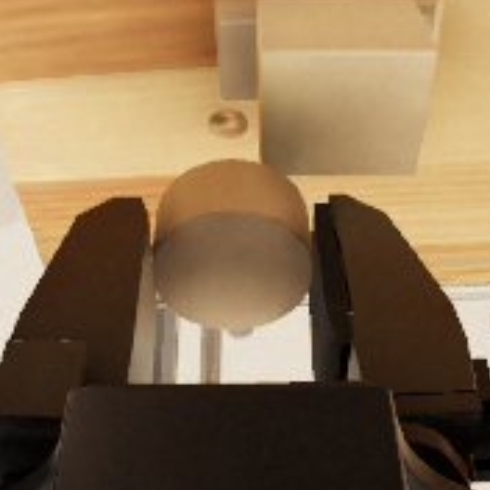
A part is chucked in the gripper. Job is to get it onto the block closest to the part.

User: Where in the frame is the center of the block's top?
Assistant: (344, 119)

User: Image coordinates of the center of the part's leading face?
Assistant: (232, 220)

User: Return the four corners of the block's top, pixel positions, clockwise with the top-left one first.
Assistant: (259, 51), (440, 51), (416, 178), (258, 179)

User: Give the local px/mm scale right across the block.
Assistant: 5.8

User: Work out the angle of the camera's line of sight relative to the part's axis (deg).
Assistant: 39

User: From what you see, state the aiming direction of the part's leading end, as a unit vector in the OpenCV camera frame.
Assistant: [0.05, -0.62, 0.78]

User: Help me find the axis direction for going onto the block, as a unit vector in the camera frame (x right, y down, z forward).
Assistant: [0.05, -0.75, 0.66]

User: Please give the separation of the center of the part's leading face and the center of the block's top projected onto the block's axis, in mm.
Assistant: 9.3

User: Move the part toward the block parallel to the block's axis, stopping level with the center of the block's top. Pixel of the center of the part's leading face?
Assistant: (232, 181)

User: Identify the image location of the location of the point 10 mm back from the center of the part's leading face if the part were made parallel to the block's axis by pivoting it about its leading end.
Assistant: (232, 264)

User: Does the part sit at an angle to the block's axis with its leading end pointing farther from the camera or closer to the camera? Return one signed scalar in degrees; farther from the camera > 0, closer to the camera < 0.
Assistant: +10

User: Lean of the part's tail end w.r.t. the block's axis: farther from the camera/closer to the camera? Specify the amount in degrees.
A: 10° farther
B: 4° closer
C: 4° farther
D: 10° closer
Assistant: D

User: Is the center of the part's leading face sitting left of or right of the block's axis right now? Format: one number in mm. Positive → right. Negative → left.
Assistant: -20.7

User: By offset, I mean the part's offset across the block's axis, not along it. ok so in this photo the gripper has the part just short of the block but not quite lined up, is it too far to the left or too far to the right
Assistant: too far to the left

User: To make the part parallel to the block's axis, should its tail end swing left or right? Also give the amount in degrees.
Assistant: 1° left

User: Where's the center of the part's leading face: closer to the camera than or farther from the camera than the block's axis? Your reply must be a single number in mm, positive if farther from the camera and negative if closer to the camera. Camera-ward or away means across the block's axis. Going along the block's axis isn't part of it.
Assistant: +13.8

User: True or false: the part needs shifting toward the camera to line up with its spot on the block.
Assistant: True
